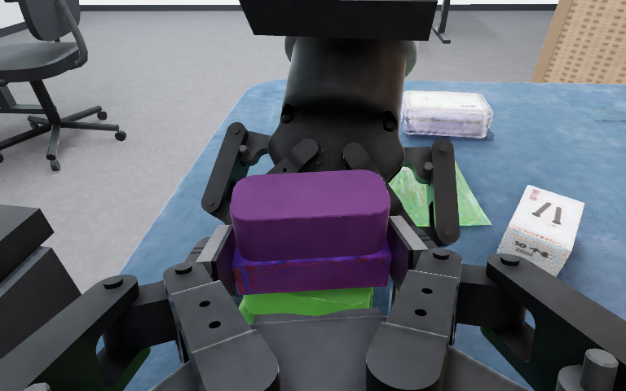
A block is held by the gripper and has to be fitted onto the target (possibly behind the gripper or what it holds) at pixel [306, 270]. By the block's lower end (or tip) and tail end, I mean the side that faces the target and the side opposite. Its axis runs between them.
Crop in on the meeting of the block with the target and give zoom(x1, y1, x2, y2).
zoom(210, 40, 490, 320)
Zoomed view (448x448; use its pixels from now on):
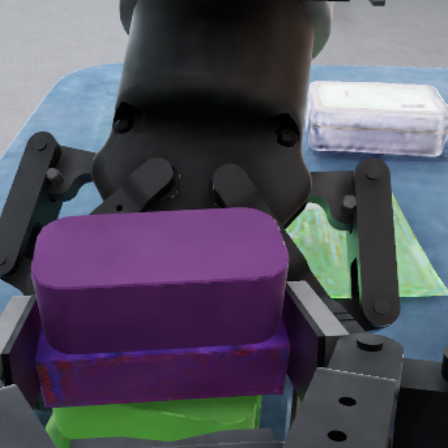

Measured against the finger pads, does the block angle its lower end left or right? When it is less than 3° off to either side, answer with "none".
none
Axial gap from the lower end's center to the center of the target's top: 3 mm
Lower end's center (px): (162, 357)
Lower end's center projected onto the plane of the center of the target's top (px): (162, 363)
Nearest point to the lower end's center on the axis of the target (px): (154, 361)

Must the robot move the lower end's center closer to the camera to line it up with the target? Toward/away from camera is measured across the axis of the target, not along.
Yes

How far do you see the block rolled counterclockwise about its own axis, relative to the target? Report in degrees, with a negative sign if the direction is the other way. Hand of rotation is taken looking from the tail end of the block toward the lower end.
16

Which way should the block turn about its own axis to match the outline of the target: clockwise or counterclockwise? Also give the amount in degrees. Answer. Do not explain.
Clockwise, 16°
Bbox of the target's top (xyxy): [49, 324, 262, 423]

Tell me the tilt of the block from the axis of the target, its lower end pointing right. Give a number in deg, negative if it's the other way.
1

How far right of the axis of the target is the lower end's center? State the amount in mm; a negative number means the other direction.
2

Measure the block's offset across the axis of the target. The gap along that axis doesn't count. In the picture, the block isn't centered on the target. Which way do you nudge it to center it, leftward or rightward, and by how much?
Leftward, 2 mm
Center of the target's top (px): (154, 368)
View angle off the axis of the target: 41°
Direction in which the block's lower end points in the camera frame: [0.02, 0.79, 0.62]
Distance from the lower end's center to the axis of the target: 3 mm
